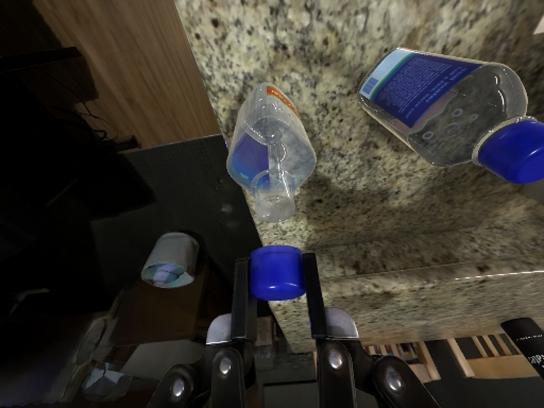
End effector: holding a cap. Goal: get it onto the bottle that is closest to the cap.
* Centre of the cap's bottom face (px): (276, 255)
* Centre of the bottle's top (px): (275, 209)
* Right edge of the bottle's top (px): (295, 207)
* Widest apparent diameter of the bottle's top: 40 px
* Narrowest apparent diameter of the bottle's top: 29 px
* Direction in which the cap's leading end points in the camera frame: [-0.04, -0.81, 0.58]
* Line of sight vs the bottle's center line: 44.5°
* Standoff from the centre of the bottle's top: 24 mm
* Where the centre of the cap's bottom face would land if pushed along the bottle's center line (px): (273, 224)
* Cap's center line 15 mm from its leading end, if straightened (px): (277, 280)

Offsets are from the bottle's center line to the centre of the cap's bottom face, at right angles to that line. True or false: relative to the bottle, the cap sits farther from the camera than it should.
True

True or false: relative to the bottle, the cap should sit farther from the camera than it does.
False

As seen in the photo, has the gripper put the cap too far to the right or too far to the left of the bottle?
It has put it too far to the left.

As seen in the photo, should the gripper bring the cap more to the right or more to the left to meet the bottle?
It should bring it more to the right.

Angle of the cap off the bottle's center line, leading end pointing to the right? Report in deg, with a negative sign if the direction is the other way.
0.8

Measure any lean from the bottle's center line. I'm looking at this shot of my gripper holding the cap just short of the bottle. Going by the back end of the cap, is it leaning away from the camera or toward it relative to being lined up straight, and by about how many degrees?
Away from the camera, 11.7°

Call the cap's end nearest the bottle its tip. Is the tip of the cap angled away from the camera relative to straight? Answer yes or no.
no
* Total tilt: 11.8°
